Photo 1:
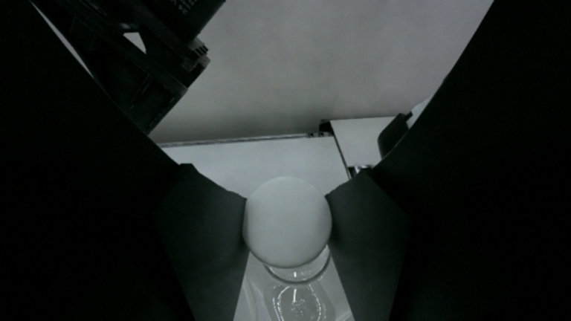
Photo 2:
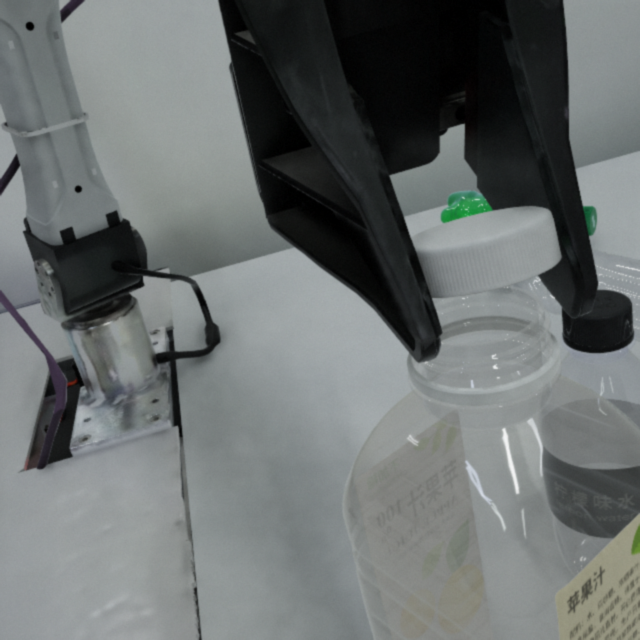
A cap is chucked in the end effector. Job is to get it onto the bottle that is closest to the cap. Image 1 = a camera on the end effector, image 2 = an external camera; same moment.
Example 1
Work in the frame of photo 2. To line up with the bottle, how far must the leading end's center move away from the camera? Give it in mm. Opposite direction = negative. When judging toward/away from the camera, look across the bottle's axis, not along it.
-1.2

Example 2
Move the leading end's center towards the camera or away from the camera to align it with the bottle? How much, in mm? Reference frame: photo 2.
Towards, 1.2 mm

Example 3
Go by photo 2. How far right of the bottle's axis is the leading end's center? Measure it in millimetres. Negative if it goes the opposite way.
3.3

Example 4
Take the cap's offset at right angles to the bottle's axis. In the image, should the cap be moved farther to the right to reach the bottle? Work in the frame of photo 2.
No

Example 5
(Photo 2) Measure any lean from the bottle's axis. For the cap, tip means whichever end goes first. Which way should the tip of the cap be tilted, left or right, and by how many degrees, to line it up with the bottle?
Left, 5.5 degrees

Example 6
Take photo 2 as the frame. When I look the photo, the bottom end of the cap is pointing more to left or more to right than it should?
right

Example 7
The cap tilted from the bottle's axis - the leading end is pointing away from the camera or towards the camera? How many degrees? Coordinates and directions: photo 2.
Towards, 10.7°

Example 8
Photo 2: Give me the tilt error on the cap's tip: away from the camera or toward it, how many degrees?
Toward the camera, 10.7°
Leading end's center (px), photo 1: [286, 223]
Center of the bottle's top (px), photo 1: [294, 232]
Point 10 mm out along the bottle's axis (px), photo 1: [294, 223]
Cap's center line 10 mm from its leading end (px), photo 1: [286, 217]
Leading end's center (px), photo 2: [483, 272]
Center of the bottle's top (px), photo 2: [475, 312]
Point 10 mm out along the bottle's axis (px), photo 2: [471, 278]
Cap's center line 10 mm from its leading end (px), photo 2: [475, 235]
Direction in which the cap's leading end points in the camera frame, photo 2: [0.27, 0.93, 0.24]
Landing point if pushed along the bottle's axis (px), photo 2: [488, 309]
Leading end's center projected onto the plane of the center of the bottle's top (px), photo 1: [287, 233]

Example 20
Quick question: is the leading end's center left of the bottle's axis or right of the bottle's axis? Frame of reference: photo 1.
Left

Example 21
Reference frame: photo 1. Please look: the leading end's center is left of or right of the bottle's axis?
Left
